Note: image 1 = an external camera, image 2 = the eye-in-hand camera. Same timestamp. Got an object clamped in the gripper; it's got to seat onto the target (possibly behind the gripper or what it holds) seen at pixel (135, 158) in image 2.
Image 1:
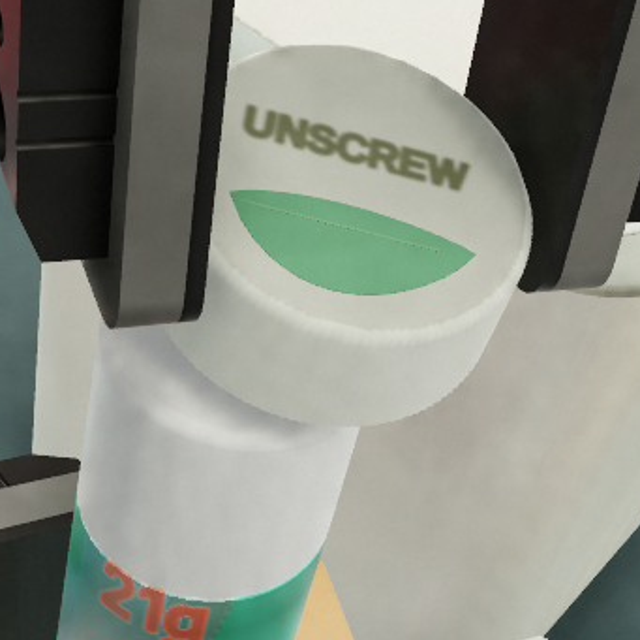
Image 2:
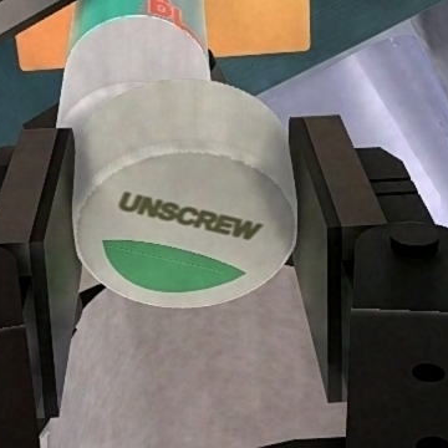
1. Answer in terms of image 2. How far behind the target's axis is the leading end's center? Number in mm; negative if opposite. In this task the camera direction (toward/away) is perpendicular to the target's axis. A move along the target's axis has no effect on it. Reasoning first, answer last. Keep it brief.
Image 2: leading end at (182, 164), target at (135, 158)
Image 1: leading end at (322, 274), target at (242, 334)
Let g be the gap along the axis, d the offset away from image 2's camera, and s the offset to the right in image 2
s ≈ 7.0 mm
In image 2 it looks 0.6 mm out along the axis: 0.53 g + 0.85 d - 0.03 s = 0.6
In image 1 it looks 6.7 mm out along the axis: 0.68 g - 0.68 d + 0.26 s = 6.7
Solving: g = 5.0 mm, d = -2.2 mm
So: -2.2

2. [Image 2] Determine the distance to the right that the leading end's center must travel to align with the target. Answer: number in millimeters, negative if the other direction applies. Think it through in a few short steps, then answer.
Leading end at (182, 164), target at (135, 158)
Gap along the axis ≈ 5.0 mm
Pushed straight on, it lands at (182, 145)
Its miss has a component of 47.1 px to the right
Scale that way ≈ 6.76 px/mm
Offset = 47.1 / 6.76 = 7.0 mm
So: -7.0

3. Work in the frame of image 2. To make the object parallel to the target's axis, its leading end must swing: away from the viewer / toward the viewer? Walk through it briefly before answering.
If it were straight, the object would be seen about 32° from end-on
It's seen about 42° from end-on
Its rear end leans 42 - 32 = 10° away from the viewer, so its leading end points toward the viewer
So: Away

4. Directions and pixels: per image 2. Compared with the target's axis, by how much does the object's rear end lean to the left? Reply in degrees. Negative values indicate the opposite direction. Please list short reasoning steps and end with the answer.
Leading end at (182, 164)
10 mm back along its center line: (185, 213)
If it were straight, that would be at (184, 203)
The difference has a component of 1.1 px to the right
At about 7.33 px/mm, that's 1.1 / 7.33 = 0.2 mm
Its rear end leans asin(0.2 / 10) = 1° that way, so its leading end points to the left
So: -1
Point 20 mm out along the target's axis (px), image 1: (277, 170)
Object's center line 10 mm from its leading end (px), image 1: (349, 209)
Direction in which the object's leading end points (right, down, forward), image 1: [-0.37, 0.50, 0.78]
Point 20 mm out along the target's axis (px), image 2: (132, 238)
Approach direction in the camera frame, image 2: [-0.03, -0.45, 0.89]
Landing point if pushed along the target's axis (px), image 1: (313, 312)
